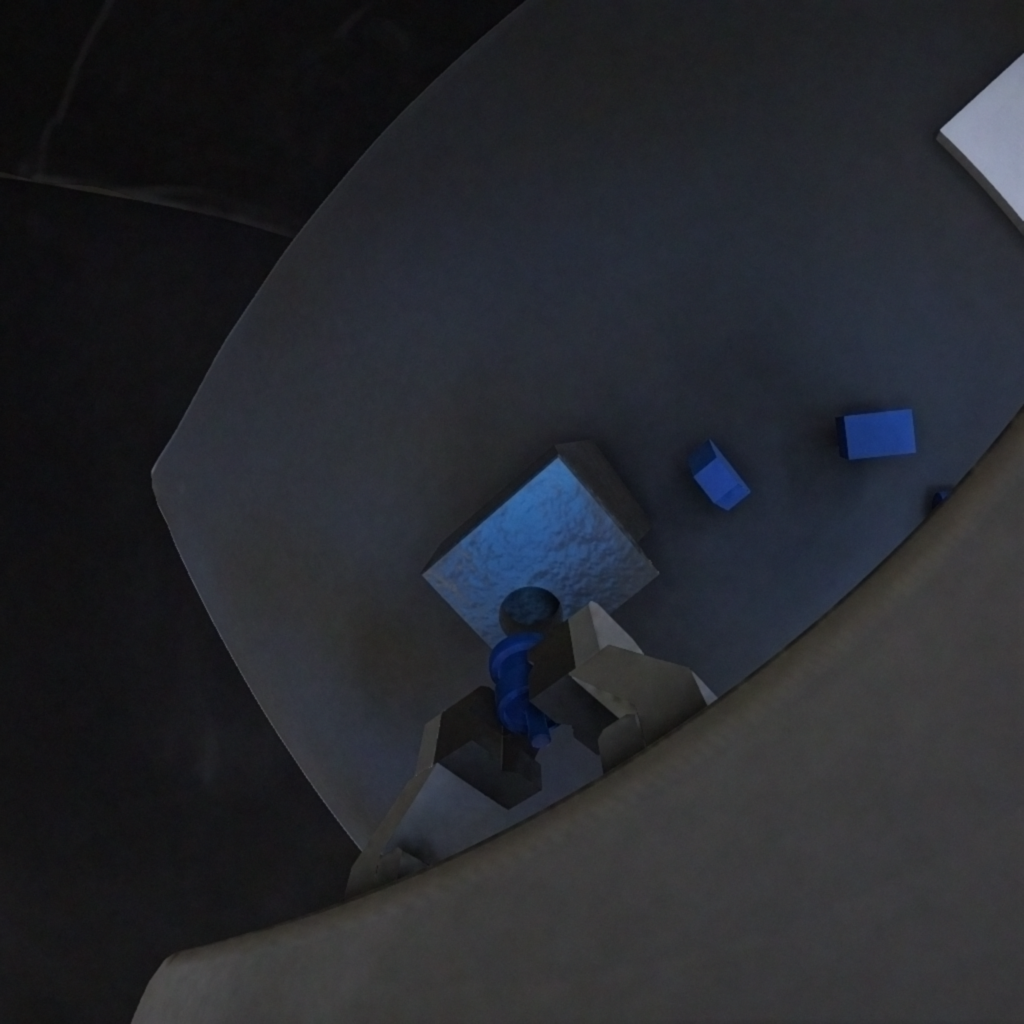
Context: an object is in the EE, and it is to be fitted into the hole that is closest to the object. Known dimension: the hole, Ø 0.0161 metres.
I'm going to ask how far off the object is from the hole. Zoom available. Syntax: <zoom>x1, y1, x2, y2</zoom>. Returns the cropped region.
<zoom>370, 530, 610, 770</zoom>
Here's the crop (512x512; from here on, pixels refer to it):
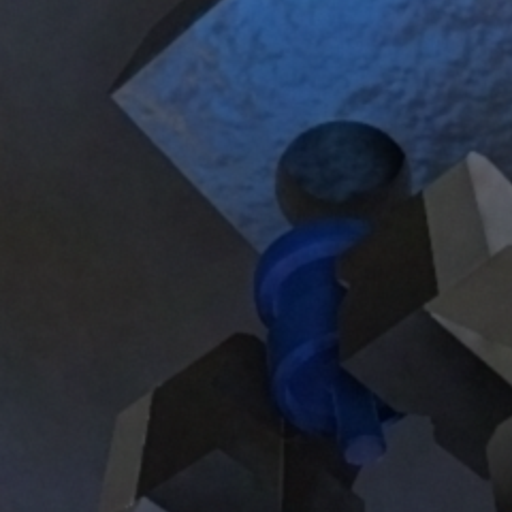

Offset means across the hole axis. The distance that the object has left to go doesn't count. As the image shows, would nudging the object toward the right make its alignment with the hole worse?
No

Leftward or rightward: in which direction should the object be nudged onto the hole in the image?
Rightward

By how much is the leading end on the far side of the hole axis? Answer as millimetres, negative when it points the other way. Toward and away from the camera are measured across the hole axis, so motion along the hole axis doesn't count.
-1.2

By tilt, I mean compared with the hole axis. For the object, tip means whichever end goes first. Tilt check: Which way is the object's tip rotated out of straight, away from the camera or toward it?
The tip is rotated 14° toward the camera.

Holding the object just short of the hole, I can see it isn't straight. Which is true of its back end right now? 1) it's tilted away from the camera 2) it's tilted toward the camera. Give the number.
1

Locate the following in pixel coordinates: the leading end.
[330, 275]

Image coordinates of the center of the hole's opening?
[343, 185]

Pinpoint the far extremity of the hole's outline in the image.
[341, 247]

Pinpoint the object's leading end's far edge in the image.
[325, 330]

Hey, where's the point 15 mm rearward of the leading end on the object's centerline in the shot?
[349, 387]

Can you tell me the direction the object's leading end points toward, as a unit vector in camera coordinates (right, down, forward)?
[-0.09, -0.42, 0.90]

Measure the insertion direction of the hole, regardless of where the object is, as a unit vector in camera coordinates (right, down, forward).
[0.04, -0.19, 0.98]

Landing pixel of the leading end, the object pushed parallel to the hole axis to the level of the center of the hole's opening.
[334, 175]

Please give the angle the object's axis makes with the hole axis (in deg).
16
